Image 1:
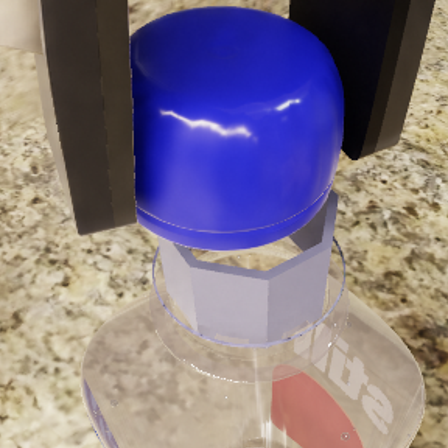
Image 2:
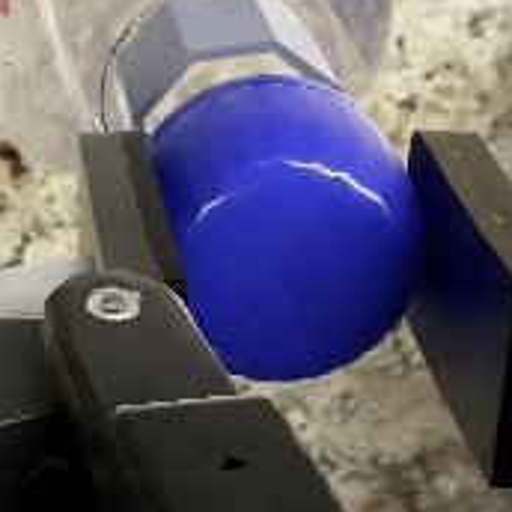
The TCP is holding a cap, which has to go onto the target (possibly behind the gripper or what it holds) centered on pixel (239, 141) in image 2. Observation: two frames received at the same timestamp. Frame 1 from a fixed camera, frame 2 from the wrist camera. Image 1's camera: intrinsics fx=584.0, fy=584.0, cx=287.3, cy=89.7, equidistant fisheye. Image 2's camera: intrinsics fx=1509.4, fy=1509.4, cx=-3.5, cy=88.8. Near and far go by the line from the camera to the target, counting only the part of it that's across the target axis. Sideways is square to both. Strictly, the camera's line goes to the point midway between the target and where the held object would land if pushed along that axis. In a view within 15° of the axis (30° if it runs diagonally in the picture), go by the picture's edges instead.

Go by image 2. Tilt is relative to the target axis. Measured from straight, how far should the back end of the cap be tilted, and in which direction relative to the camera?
2°, away from the camera

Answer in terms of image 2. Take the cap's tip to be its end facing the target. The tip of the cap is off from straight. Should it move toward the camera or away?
toward

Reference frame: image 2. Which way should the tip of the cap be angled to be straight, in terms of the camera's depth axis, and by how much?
Toward the camera, 2°

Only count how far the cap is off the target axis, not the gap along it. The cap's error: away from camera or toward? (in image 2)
Away from the camera.

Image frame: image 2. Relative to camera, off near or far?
Far

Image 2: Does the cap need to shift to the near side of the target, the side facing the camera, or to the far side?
near
